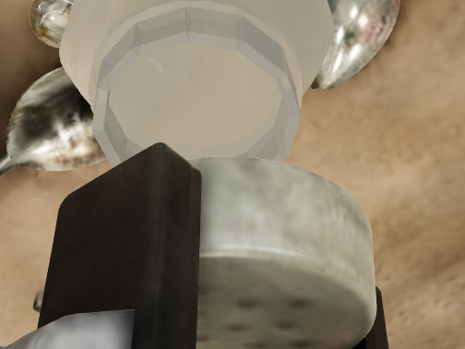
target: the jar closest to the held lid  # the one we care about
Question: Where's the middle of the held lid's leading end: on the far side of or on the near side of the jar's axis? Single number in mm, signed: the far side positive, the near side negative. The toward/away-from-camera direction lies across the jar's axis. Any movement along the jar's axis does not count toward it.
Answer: +6.8
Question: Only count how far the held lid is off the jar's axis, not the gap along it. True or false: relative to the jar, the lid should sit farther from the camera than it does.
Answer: False
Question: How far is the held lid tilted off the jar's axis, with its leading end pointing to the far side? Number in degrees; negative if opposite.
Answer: -15
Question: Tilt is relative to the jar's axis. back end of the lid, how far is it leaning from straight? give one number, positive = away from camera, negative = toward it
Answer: +15°
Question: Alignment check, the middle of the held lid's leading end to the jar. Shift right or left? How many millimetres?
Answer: 6.3 mm left
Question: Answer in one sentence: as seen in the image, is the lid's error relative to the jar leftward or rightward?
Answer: Its error is rightward.
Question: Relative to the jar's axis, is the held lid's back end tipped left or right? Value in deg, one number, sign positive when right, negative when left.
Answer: -5
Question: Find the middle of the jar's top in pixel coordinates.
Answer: (196,124)
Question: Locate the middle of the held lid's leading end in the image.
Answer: (238,230)
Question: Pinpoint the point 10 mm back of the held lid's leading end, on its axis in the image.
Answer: (235,288)
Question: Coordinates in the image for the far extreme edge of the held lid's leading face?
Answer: (240,290)
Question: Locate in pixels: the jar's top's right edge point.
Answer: (300,121)
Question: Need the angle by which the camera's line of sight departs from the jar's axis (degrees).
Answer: 36
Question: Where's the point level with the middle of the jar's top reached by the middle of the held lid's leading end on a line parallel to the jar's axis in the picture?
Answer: (234,154)
